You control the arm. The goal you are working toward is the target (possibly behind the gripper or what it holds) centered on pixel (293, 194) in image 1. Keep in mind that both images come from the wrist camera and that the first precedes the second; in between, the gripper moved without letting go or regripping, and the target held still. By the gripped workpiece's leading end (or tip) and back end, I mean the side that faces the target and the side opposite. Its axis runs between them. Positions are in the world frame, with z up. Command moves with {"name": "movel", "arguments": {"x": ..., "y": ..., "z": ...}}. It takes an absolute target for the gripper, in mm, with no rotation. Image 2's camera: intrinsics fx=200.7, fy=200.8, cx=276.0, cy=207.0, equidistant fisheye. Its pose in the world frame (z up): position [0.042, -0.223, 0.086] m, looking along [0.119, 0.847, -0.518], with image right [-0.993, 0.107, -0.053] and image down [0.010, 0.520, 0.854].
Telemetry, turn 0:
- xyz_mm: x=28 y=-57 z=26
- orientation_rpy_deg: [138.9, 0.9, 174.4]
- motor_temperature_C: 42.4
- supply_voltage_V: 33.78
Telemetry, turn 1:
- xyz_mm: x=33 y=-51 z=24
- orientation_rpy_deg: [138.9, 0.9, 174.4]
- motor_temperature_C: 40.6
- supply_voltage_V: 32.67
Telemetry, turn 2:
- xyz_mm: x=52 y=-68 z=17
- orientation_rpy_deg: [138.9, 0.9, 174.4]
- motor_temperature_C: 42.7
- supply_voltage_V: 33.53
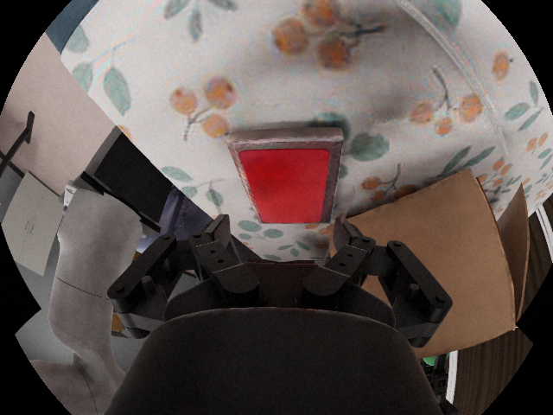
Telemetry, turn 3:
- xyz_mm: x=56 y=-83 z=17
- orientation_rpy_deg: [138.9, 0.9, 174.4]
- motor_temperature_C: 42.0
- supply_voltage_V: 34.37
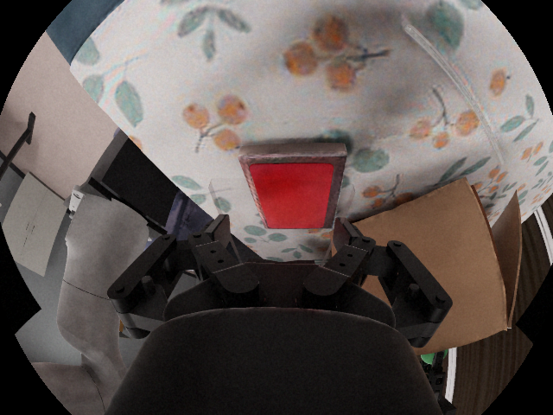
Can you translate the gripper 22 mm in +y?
{"name": "movel", "arguments": {"x": 56, "y": -61, "z": 17}}
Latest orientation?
[138.9, 0.9, 174.4]
